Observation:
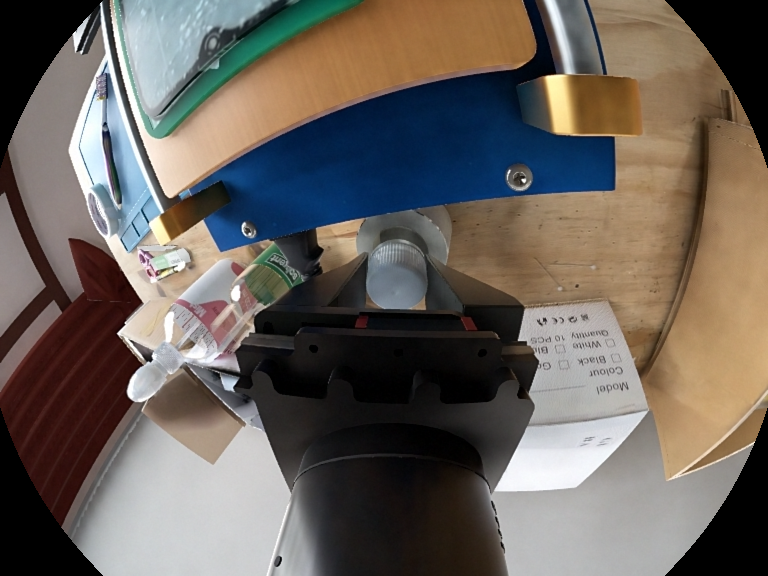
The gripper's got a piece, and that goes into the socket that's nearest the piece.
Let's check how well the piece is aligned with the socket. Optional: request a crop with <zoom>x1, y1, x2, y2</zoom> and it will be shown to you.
<zoom>350, 180, 450, 280</zoom>
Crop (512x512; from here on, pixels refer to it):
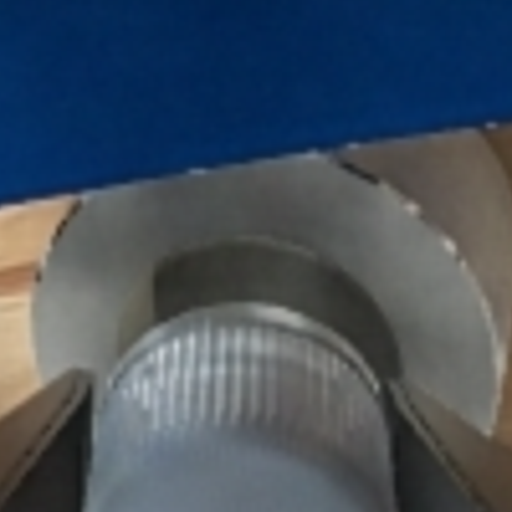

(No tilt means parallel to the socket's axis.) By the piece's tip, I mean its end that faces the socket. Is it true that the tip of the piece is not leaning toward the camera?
Yes

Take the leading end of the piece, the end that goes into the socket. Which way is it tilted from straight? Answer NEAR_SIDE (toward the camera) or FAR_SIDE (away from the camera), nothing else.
FAR_SIDE

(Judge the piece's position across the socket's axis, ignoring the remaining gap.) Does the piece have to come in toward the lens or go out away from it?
in

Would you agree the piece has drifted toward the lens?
No

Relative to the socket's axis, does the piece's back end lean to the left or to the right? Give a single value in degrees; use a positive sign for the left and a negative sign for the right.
-12

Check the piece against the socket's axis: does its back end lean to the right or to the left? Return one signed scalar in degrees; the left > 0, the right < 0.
-12
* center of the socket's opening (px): [257, 368]
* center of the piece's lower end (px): [242, 429]
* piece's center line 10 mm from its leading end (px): [241, 481]
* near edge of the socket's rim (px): [309, 249]
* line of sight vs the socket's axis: 33°
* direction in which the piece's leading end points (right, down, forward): [0.05, -0.61, 0.79]
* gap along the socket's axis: 8.6 mm
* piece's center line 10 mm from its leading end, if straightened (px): [220, 480]
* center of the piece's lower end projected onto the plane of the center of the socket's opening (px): [260, 390]
